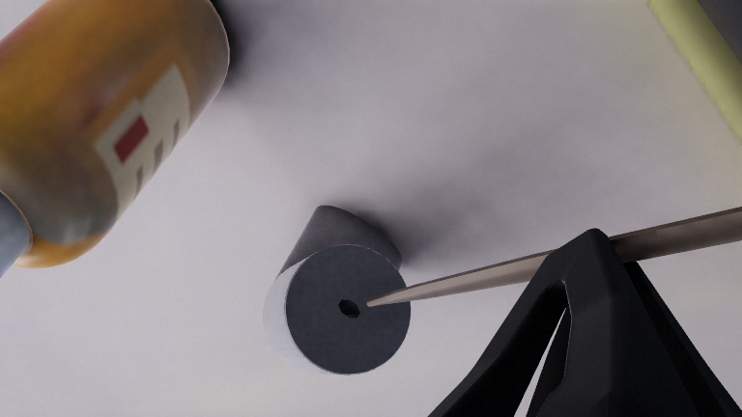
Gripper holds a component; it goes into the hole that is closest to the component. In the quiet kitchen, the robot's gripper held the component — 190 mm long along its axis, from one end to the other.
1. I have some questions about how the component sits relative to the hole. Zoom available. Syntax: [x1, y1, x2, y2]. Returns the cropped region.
[310, 240, 430, 360]
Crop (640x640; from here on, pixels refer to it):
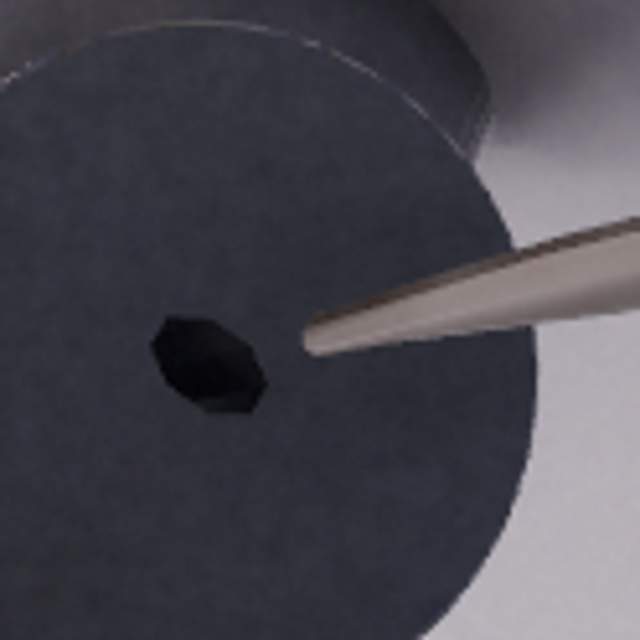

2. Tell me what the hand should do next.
Tilt the component's back end 9° to the left, pivoting on its leading end. Move the component 3.3 mm to the left and 1.2 mm toward the bottom of the picture. Then push it straight in.
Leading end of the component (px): (321, 332)
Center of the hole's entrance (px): (209, 365)
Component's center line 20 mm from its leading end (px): (467, 301)
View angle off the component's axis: 25°

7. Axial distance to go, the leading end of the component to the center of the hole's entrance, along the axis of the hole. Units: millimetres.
Can't tell exactly from nearly end-on: probably 4 to 35 mm. A side view would help.
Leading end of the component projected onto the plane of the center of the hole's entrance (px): (259, 347)
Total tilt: 9°
